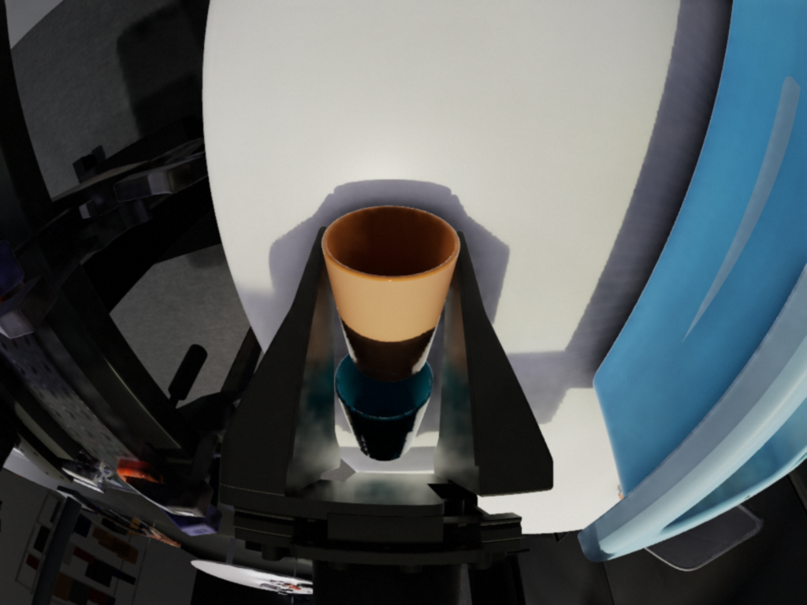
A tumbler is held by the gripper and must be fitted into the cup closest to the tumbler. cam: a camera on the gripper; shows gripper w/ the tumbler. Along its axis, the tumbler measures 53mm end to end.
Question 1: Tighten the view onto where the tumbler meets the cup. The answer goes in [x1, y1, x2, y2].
[190, 190, 480, 480]
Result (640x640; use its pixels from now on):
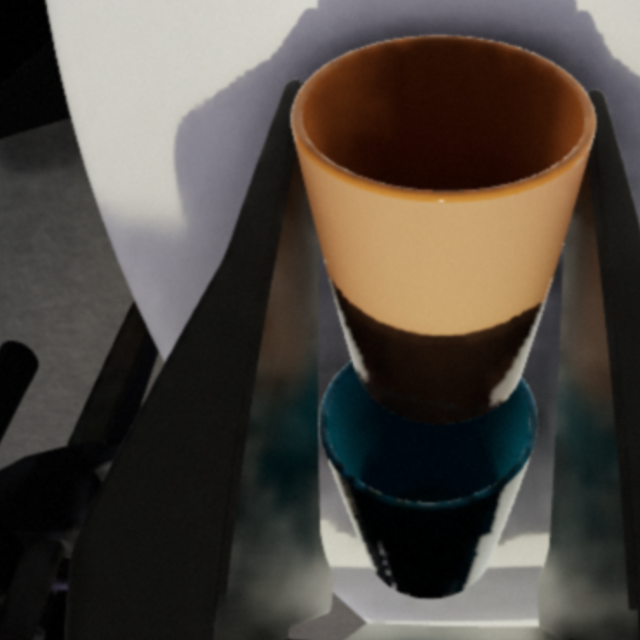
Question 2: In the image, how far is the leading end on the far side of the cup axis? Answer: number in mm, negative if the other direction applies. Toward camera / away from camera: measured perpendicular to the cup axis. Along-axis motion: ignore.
3.8
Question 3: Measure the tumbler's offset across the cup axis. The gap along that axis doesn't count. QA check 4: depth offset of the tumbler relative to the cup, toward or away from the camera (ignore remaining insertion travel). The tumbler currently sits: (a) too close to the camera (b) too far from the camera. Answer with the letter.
b
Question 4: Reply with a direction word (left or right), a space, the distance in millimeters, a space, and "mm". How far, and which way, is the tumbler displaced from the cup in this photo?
right 1.9 mm
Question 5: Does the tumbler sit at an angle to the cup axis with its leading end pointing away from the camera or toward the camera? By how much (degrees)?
away, 1°
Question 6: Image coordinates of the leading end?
(439, 358)
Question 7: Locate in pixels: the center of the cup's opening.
(428, 414)
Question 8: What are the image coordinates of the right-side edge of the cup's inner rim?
(530, 414)
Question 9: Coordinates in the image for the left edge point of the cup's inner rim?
(326, 412)
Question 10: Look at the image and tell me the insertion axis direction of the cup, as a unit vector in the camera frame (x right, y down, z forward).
[-0.04, 0.76, 0.65]
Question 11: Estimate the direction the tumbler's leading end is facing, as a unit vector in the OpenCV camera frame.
[-0.04, 0.74, 0.67]
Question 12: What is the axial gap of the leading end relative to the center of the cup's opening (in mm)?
11.6 mm
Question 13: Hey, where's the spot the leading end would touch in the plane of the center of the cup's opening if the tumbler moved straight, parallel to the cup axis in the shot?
(438, 398)
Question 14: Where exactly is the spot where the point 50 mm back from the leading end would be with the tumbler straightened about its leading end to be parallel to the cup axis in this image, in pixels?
(443, 114)
